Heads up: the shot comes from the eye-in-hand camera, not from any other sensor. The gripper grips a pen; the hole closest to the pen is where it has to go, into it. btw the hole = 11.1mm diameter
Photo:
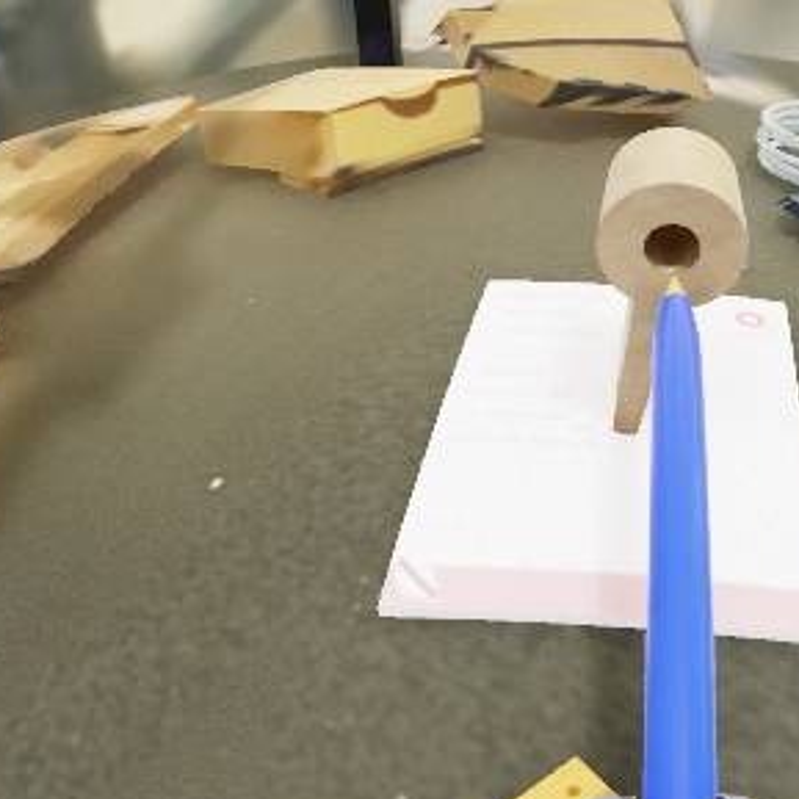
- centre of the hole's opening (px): [672, 248]
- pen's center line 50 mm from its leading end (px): [676, 436]
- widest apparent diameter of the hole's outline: 58 px
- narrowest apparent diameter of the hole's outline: 48 px
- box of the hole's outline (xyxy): [643, 223, 701, 272]
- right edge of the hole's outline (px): [701, 249]
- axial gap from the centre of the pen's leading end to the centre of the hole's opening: 0.3 mm
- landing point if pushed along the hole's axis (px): [674, 277]

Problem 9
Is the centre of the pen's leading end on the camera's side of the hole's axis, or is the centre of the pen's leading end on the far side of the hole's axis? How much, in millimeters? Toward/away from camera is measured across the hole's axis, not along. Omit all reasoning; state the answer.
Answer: far side, 6.7 mm

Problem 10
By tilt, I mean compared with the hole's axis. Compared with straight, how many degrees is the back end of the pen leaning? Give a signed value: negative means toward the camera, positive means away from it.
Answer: +6.4°

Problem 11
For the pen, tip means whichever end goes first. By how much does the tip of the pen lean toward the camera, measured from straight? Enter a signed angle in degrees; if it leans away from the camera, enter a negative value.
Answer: 6.4°

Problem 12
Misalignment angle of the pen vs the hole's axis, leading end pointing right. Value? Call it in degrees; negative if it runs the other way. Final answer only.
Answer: -0.7
